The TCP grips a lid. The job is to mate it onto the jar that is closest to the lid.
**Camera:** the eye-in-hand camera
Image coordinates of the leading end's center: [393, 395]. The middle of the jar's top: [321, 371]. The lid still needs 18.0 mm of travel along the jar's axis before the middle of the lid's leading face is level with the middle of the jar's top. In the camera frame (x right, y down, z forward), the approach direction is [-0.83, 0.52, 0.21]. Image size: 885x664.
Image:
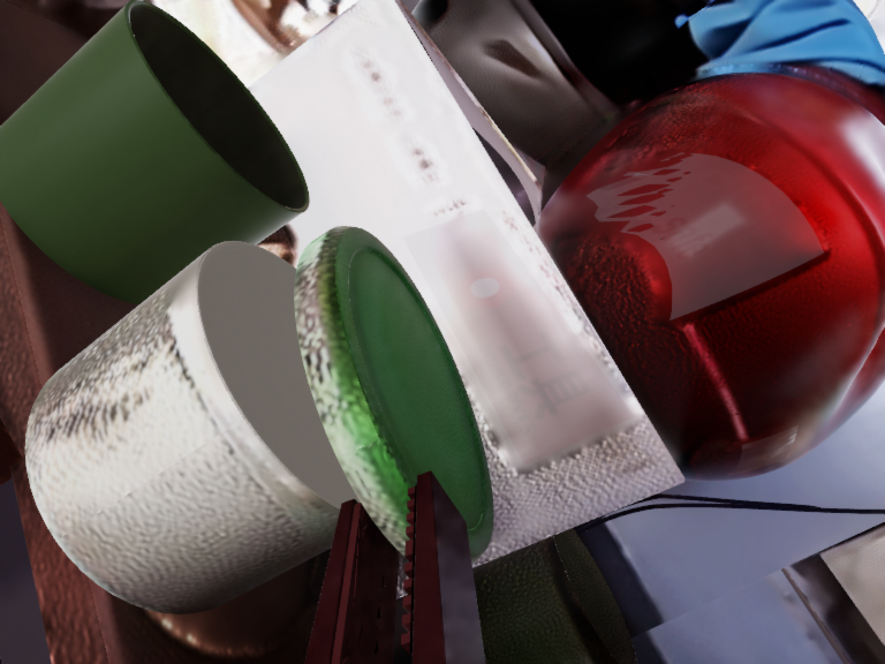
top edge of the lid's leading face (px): [324, 239]
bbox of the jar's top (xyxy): [195, 239, 411, 521]
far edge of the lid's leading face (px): [427, 366]
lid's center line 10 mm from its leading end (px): [418, 385]
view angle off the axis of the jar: 66 degrees
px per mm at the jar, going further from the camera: 1.2
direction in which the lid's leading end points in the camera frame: [-0.90, 0.38, 0.21]
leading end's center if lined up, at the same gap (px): [361, 345]
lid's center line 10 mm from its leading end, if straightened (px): [416, 381]
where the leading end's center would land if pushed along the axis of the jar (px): [352, 421]
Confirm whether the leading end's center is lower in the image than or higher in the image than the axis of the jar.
lower
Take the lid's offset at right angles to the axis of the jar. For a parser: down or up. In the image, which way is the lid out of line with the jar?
down
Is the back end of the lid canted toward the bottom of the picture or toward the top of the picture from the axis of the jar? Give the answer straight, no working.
down
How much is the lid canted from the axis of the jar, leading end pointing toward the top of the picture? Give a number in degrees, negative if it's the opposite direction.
9
